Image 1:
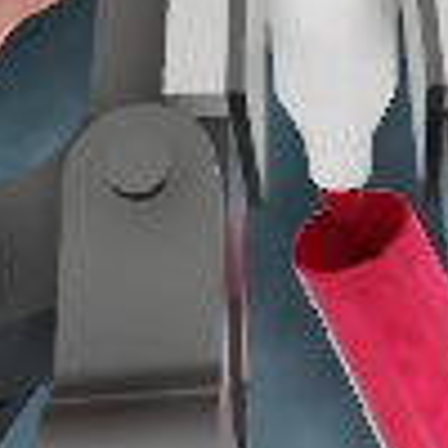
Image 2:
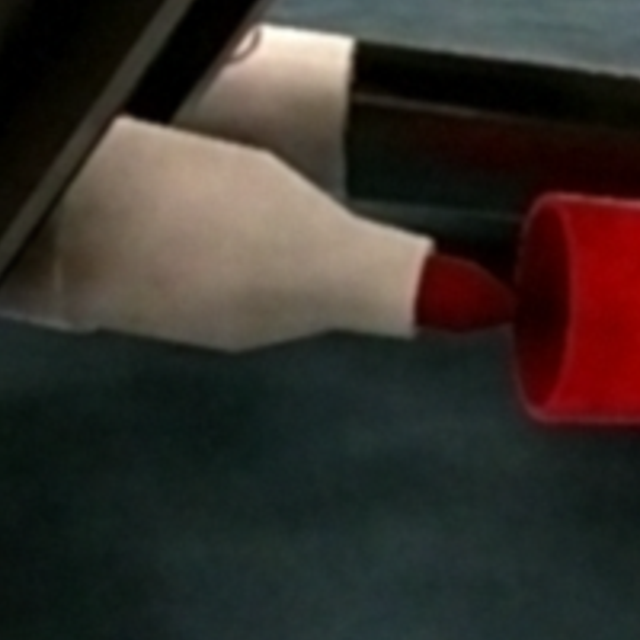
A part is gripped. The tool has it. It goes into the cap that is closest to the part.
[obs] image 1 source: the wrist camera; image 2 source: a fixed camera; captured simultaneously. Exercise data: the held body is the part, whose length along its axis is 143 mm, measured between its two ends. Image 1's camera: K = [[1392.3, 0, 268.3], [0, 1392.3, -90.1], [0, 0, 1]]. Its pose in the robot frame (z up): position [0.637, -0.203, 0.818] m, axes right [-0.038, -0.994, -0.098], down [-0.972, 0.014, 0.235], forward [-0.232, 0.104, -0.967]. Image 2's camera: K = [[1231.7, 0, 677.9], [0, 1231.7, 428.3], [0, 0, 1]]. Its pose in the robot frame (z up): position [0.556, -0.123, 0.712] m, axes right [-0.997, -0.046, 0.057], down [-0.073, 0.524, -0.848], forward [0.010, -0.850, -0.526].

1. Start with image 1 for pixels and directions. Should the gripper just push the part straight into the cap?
No. Swing the part's back end 20 deg left and 6 deg to the far side, pivoting on its leading end. Then slide it straight in.
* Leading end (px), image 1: [342, 219]
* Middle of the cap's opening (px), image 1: [349, 231]
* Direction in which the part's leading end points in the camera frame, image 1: [0.06, 0.92, 0.38]
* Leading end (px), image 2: [515, 309]
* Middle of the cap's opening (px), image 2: [540, 306]
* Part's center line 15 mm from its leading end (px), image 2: [282, 260]
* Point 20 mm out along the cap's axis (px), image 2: [212, 288]
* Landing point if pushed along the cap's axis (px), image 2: [540, 311]
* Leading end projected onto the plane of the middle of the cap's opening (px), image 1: [348, 231]
